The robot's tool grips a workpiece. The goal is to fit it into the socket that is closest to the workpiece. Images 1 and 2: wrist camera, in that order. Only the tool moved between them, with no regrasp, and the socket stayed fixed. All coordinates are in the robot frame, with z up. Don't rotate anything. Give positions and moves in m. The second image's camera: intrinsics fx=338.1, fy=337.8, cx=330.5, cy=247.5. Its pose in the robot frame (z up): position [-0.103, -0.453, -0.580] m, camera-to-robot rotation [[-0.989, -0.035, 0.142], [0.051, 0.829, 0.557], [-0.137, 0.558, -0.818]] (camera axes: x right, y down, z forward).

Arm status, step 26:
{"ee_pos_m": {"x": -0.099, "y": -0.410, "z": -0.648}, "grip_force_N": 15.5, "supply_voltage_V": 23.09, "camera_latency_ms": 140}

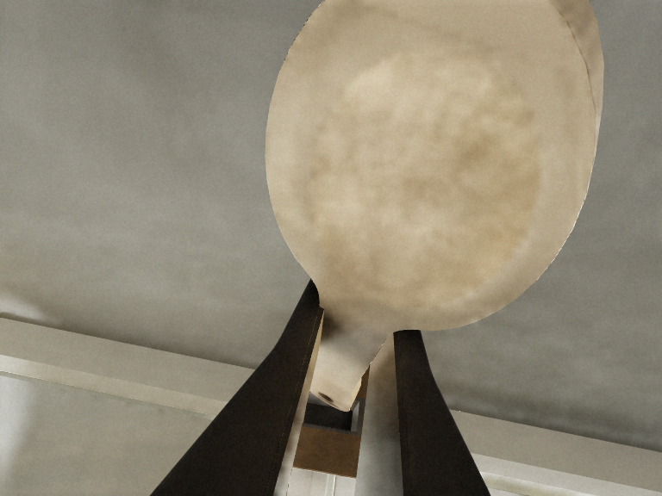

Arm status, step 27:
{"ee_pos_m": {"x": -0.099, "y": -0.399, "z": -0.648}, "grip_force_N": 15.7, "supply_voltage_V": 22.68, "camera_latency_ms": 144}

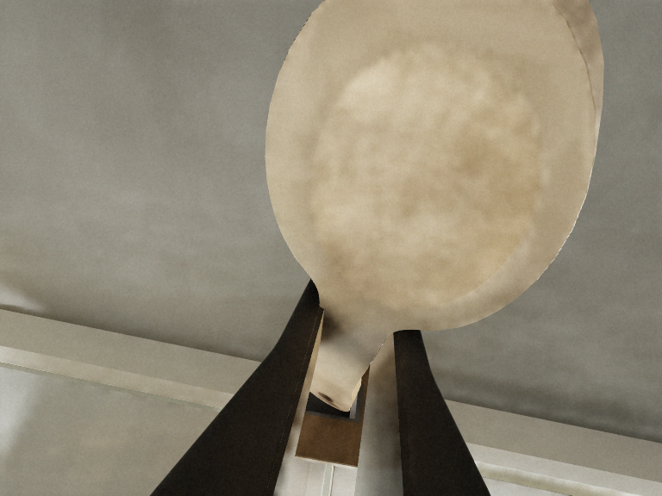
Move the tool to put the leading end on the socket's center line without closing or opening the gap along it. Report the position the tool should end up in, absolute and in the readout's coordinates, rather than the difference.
{"x": -0.099, "y": -0.399, "z": -0.648}
